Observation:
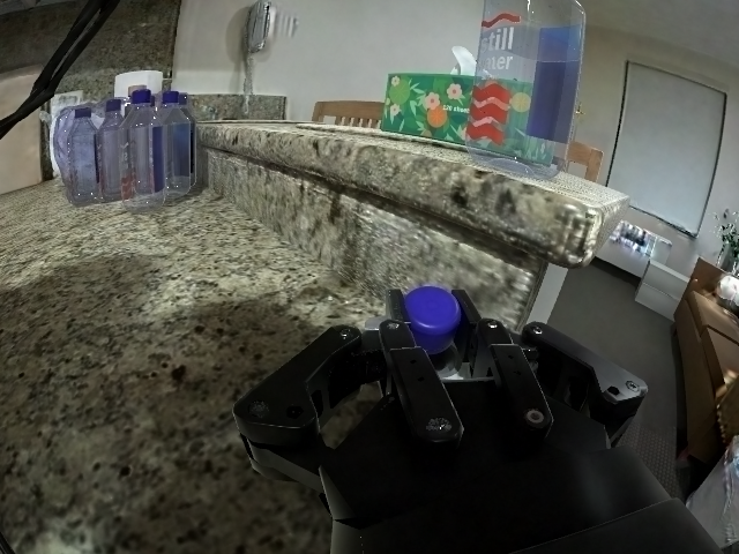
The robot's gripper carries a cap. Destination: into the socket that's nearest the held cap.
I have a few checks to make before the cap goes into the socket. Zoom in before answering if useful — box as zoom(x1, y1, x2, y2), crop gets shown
zoom(350, 270, 500, 420)
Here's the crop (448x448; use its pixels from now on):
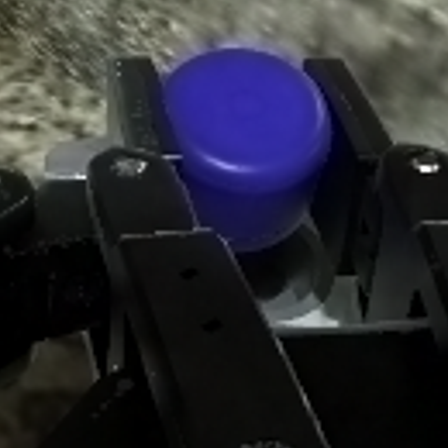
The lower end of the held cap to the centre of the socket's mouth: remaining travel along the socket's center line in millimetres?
17.8 mm
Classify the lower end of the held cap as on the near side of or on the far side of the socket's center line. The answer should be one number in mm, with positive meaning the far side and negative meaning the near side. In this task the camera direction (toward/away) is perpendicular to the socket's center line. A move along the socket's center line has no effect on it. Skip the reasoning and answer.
-3.5
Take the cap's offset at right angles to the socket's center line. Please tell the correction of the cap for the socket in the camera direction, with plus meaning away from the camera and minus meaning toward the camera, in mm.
+3.5 mm
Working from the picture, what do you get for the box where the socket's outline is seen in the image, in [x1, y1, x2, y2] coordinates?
[160, 205, 319, 311]
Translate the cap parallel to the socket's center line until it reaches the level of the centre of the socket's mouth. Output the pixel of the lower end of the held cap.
(207,258)
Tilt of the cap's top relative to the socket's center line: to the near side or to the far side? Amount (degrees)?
near side, 19°
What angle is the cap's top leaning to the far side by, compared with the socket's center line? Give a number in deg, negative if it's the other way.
-19
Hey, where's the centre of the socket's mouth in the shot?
(240,255)
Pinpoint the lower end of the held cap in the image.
(228,181)
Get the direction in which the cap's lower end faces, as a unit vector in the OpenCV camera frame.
[0.00, 0.70, 0.71]
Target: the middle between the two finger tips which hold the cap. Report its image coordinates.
(221,110)
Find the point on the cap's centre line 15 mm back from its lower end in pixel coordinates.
(241,127)
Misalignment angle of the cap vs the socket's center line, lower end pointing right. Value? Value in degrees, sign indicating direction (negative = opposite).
0
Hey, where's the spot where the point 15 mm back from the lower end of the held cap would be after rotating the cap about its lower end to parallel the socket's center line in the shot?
(247,108)
